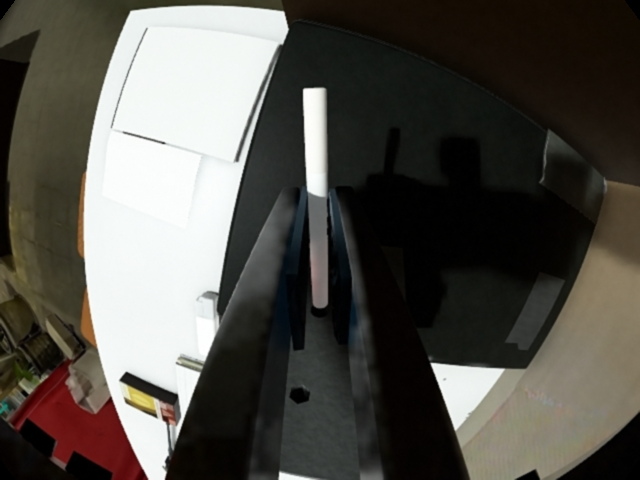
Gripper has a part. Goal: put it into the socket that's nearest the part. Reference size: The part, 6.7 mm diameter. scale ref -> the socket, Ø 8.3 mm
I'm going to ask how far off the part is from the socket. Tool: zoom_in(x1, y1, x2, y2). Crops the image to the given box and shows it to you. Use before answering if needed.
zoom_in(270, 250, 370, 350)
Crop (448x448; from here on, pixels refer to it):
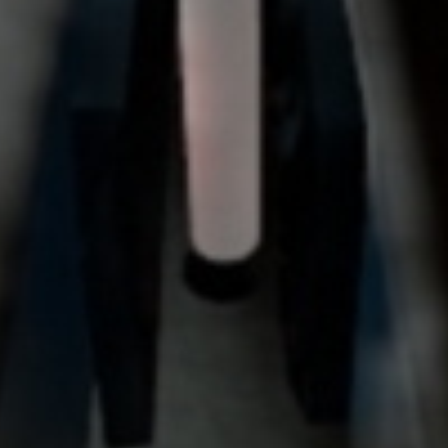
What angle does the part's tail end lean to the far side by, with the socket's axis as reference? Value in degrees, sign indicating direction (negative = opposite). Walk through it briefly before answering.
If it were straight, the part would be seen about 38° from end-on
It's seen about 42° from end-on
Its tail end leans 42 - 38 = 4° to the far side, so its leading end points to the near side
Final answer: 4
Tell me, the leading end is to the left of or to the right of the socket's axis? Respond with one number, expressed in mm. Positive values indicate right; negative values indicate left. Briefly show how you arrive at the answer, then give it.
Leading end at (225, 239), socket at (222, 269)
Gap along the axis ≈ 2.3 mm
Pushed straight in, it lands at (225, 252)
Its miss has a component of 3.5 px right
Scale that way ≈ 9.83 px/mm
Offset = 3.5 / 9.83 = 0.4 mm
Final answer: 0.4
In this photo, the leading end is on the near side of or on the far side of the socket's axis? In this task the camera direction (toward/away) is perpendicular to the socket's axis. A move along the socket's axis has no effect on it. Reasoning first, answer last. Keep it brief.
Leading end at (225, 239), socket at (222, 269)
Gap along the axis ≈ 2.3 mm
Pushed straight in, it lands at (225, 252)
Its miss has a component of 16.8 px to the far side
Scale that way ≈ 7.76 px/mm
Offset = 16.8 / 7.76 = 2.2 mm
Final answer: Far side
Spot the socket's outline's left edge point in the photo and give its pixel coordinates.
(181, 270)
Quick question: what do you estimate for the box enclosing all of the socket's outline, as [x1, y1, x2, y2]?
[181, 237, 264, 303]
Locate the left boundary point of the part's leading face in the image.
(192, 240)
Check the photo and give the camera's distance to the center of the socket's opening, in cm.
12.3 cm
